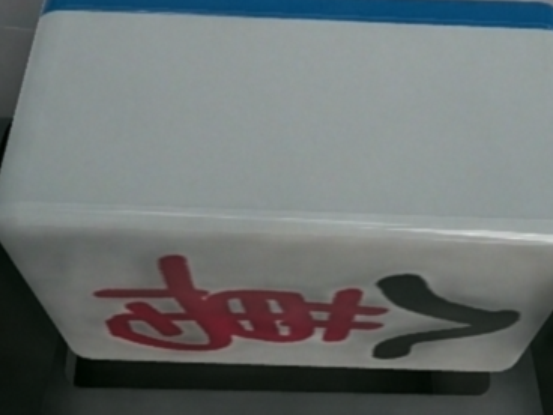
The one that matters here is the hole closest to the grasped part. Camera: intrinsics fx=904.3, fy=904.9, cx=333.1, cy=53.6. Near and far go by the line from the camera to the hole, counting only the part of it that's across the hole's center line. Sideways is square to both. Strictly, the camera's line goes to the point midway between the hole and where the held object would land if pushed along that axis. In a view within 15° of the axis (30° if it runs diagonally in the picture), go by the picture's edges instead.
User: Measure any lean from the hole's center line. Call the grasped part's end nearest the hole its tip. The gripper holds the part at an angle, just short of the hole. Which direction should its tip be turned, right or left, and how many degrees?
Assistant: Left, 9 degrees
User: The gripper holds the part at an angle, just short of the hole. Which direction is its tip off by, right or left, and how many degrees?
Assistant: Right, 9 degrees
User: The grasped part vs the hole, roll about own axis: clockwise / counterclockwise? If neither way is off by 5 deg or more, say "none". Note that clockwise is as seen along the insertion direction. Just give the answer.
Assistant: none
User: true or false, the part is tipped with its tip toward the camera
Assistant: false
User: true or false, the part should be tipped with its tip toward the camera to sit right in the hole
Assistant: true
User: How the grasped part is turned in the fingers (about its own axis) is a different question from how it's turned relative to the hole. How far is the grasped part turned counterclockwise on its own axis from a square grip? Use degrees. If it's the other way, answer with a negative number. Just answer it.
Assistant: -1
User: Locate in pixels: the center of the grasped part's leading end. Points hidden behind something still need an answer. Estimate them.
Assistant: x=298, y=263
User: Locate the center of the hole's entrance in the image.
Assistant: x=286, y=283
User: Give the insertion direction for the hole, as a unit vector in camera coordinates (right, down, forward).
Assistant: [-0.21, 0.57, 0.79]
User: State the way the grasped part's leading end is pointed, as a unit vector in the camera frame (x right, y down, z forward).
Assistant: [-0.04, 0.57, 0.82]
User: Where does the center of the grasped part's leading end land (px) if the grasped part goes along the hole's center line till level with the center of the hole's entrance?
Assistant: x=288, y=285
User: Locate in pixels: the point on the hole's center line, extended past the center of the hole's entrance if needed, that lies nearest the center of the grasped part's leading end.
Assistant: x=297, y=261
